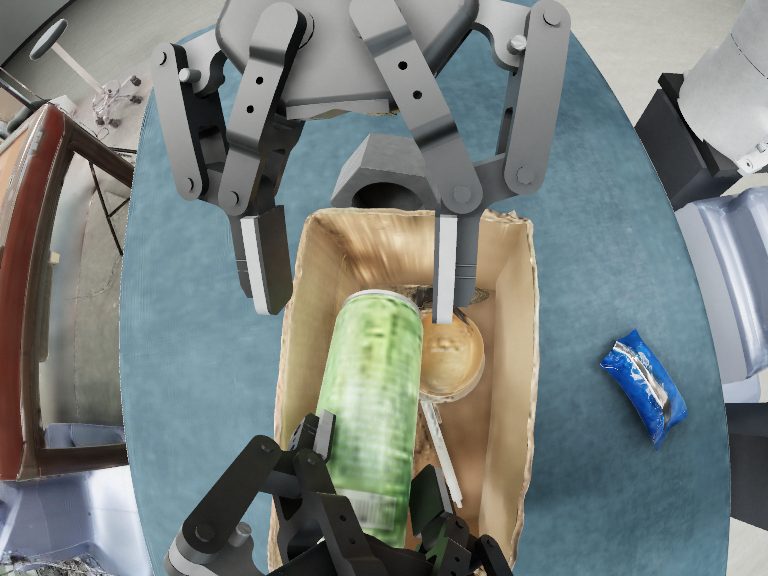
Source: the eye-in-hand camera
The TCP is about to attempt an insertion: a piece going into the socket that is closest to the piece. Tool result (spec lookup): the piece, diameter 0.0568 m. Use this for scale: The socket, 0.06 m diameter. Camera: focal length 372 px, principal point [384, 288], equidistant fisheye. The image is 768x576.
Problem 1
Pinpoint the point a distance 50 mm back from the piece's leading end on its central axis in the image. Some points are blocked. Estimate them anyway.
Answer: [371, 383]
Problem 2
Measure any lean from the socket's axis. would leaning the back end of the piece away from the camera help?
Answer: yes
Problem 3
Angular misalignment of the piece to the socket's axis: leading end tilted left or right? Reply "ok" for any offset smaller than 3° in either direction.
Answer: ok
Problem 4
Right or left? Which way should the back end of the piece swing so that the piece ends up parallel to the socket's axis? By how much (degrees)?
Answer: left, 1°
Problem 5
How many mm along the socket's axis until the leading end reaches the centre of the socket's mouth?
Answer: 92.2 mm
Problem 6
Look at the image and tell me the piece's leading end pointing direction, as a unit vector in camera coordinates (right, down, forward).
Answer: [0.11, -0.77, 0.62]
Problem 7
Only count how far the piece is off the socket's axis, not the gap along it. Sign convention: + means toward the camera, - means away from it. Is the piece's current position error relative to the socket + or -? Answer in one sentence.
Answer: The error is -.
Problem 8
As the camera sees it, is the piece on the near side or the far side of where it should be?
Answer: the far side
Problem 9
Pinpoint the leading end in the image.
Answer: [381, 314]
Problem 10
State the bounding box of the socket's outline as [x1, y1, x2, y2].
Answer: [350, 182, 424, 236]
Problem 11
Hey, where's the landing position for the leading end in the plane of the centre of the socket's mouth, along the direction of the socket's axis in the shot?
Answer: [397, 216]
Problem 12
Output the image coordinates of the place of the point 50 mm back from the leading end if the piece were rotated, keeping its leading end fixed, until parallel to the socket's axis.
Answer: [369, 385]
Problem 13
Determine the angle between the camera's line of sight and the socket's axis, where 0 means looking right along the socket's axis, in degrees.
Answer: 44°
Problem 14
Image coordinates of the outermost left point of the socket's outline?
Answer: [350, 204]
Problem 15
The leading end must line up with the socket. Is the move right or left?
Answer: left
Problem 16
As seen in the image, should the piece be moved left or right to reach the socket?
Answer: Left
